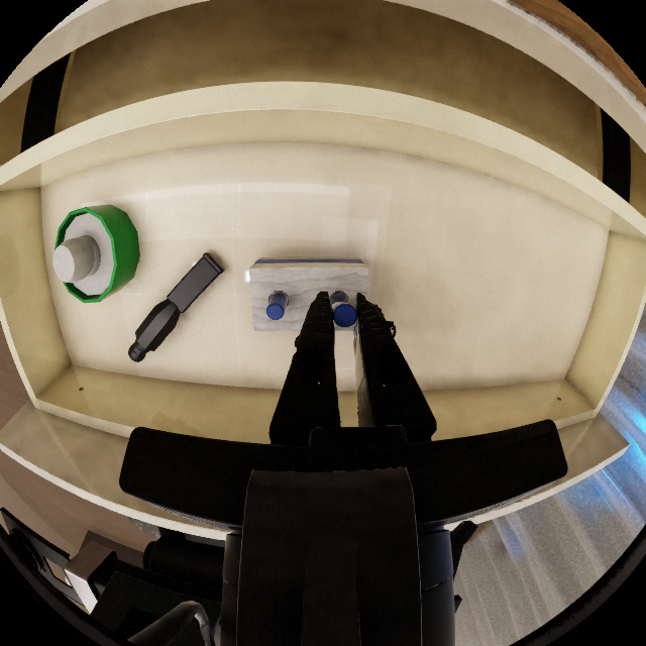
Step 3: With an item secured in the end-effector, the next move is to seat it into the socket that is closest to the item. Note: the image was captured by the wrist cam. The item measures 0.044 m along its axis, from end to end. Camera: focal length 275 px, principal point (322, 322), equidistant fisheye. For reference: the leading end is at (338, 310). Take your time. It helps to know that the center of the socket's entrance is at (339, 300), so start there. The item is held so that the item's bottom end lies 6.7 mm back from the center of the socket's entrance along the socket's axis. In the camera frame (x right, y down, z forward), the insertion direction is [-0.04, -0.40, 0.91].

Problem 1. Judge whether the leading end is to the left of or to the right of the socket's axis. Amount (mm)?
1.6 mm left
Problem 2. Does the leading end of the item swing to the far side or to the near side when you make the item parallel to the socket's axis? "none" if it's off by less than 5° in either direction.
near side
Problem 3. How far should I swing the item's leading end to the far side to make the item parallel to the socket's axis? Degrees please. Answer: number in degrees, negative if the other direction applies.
-19
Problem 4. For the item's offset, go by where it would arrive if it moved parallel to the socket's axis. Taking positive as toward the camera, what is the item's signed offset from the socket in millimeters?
-2.8 mm
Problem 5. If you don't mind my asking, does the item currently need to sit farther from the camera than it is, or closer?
closer
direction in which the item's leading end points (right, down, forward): [0.00, -0.09, 1.00]
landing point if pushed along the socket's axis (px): (337, 305)
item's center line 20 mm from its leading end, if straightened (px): (343, 326)
